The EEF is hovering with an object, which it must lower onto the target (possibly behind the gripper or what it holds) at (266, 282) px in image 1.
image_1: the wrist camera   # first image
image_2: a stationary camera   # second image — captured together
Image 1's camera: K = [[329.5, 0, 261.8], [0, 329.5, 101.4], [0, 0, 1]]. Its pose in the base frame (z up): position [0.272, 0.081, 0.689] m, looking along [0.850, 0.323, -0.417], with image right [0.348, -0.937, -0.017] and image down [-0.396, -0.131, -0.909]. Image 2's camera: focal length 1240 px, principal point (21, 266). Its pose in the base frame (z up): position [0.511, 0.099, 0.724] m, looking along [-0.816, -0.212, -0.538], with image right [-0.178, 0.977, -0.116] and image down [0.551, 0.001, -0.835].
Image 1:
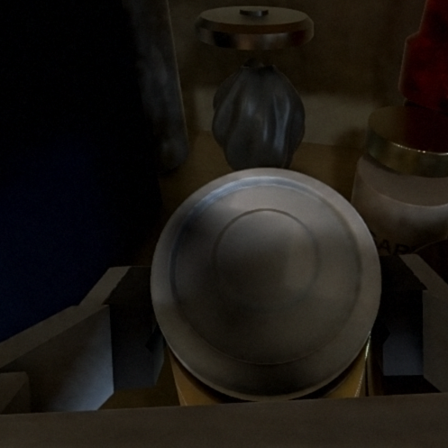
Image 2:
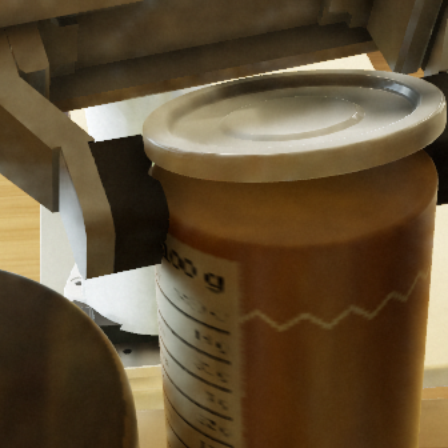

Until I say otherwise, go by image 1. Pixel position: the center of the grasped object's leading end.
(265, 260)

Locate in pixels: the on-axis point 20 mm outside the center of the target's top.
(265, 218)

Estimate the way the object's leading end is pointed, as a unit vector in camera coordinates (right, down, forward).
[0.01, 0.81, 0.58]

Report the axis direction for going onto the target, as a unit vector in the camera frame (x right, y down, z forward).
[0.02, 0.91, 0.42]

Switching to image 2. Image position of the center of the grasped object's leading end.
(291, 133)

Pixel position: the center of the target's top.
(289, 171)

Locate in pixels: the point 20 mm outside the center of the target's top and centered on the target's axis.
(290, 63)

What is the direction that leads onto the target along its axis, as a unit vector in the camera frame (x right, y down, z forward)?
[0.12, 0.83, 0.54]

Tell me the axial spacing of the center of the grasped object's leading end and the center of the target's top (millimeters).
7.4 mm

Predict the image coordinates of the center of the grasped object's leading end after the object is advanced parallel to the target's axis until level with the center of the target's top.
(291, 172)

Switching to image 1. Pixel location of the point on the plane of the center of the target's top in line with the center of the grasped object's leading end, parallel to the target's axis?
(266, 282)

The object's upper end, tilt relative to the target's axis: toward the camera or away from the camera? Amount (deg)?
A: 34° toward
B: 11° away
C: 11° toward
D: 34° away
C

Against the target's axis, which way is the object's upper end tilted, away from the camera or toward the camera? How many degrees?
toward, 11°

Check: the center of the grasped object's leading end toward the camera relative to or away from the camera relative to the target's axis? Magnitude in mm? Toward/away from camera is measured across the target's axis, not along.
away, 0.2 mm
